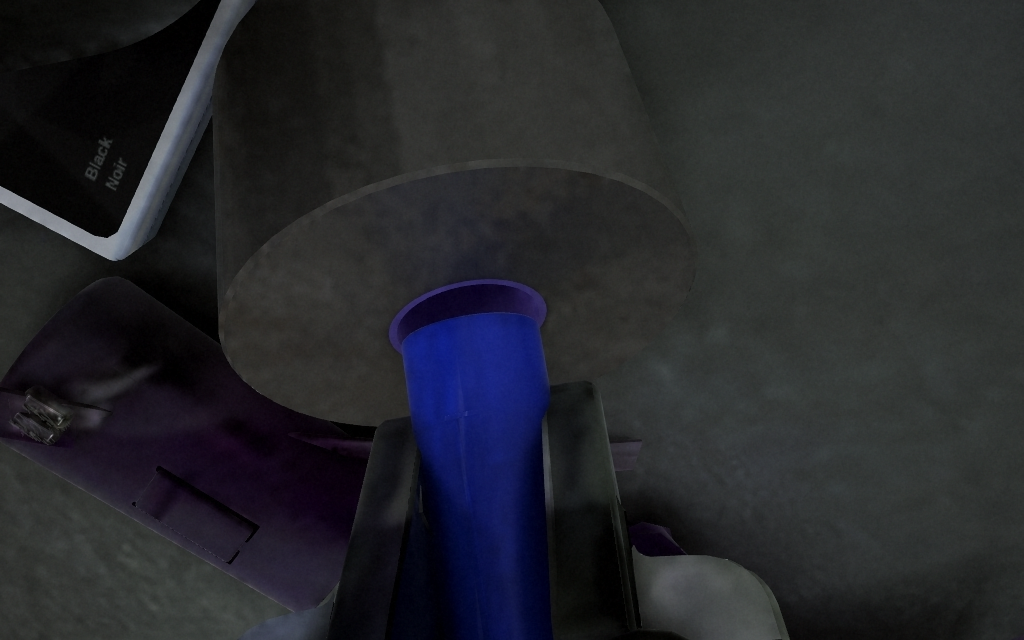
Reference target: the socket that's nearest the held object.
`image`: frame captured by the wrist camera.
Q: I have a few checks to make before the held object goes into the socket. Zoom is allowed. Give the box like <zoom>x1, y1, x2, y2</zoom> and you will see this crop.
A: <zoom>130, 30, 740, 640</zoom>
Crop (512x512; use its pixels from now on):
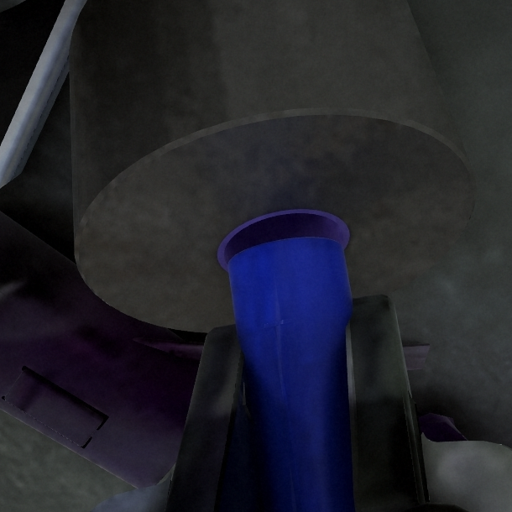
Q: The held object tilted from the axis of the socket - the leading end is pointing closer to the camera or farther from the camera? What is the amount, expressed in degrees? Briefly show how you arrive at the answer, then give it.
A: If it were straight, the held object would be seen about 60° from end-on
It's seen about 74° from end-on
Its rear end leans 74 - 60 = 14° farther from the camera, so its leading end points closer to the camera
Answer: closer, 14 degrees
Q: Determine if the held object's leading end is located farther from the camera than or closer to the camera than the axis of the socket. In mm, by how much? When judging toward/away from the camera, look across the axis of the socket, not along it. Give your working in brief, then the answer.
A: Leading end at (285, 256), socket at (284, 247)
Gap along the axis ≈ 6.6 mm
Pushed straight in, it lands at (278, 219)
Its miss has a component of 29.4 px closer to the camera
Scale that way ≈ 3.32 px/mm
Offset = 29.4 / 3.32 = 8.9 mm
Answer: closer, 8.9 mm
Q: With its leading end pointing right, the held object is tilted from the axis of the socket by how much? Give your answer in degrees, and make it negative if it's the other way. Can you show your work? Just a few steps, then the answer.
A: Leading end at (285, 256)
30 mm back along its center line: (318, 467)
If it were straight, that would be at (327, 459)
The difference has a component of 10.8 px left
At about 7.71 px/mm, that's 10.8 / 7.71 = 1.4 mm
Its rear end leans asin(1.4 / 30) = 3° that way, so its leading end points right
Answer: 3
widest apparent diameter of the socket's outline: 121 px
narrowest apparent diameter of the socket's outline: 61 px
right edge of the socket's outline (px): (343, 235)
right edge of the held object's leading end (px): (342, 246)
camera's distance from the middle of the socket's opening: 11.4 cm
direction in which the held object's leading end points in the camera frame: [-0.16, -0.94, 0.29]
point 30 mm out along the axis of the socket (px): (321, 427)
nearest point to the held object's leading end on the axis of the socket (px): (291, 283)
